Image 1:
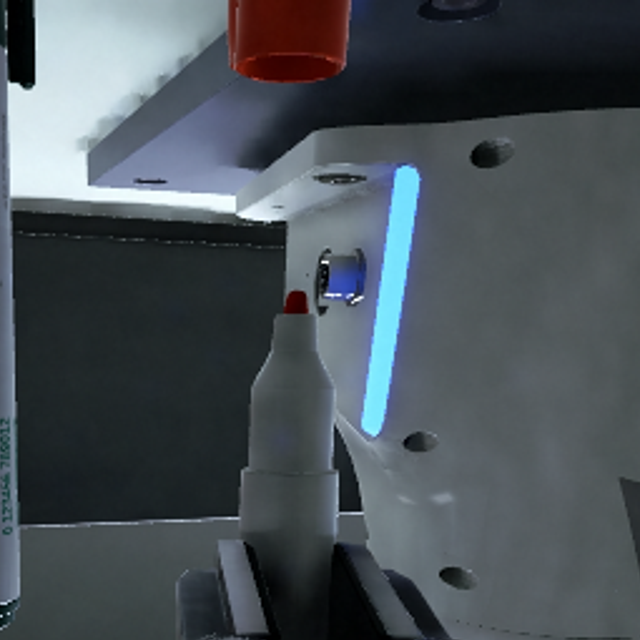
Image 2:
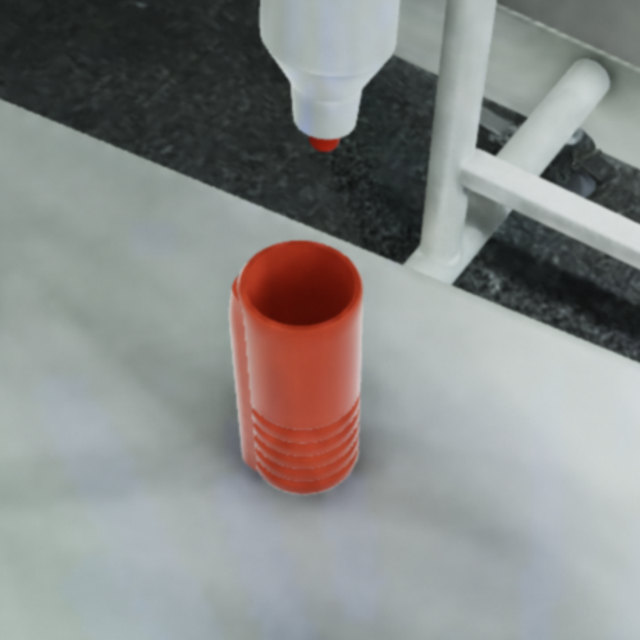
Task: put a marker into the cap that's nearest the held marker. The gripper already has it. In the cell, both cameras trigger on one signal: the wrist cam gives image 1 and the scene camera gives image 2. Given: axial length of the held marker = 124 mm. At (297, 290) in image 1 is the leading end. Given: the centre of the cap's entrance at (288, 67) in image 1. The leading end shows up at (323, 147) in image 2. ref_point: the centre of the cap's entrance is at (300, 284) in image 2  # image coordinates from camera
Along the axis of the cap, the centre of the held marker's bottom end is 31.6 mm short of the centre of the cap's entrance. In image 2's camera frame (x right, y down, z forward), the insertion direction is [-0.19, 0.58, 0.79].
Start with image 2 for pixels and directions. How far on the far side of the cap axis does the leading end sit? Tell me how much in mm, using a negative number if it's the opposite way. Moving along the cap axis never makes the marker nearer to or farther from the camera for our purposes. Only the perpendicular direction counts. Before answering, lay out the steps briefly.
Image 2: leading end at (323, 147), cap at (300, 284)
Image 1: leading end at (297, 290), cap at (288, 67)
Let g be the gap along the axis, d the offset away from image 2's camera, and s the offset to the right in image 2
s ≈ 2.8 mm
In image 2 it looks 16.2 mm out along the axis: 0.64 g + 0.77 d - 0.01 s = 16.2
In image 1 it looks 31.9 mm out along the axis: 0.97 g - 0.23 d - 0.02 s = 31.9
Solving: g = 31.7 mm, d = -5.3 mm
So: -5.3
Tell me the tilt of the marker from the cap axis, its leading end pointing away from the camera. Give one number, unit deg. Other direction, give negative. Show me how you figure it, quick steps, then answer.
If it were straight, the marker would be seen about 45° from end-on
It's seen about 49° from end-on
Its back end leans 49 - 45 = 4° away from the camera, so its leading end points toward the camera
So: -4
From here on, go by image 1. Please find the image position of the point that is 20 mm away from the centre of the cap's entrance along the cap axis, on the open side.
(281, 211)
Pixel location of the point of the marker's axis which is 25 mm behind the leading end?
(290, 440)
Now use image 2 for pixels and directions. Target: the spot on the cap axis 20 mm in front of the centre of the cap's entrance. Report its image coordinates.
(300, 183)
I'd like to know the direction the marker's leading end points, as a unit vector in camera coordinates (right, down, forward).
[-0.21, 0.64, 0.74]
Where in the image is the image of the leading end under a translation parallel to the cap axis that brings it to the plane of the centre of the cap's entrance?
(321, 314)
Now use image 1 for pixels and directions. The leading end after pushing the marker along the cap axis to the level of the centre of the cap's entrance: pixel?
(309, 75)
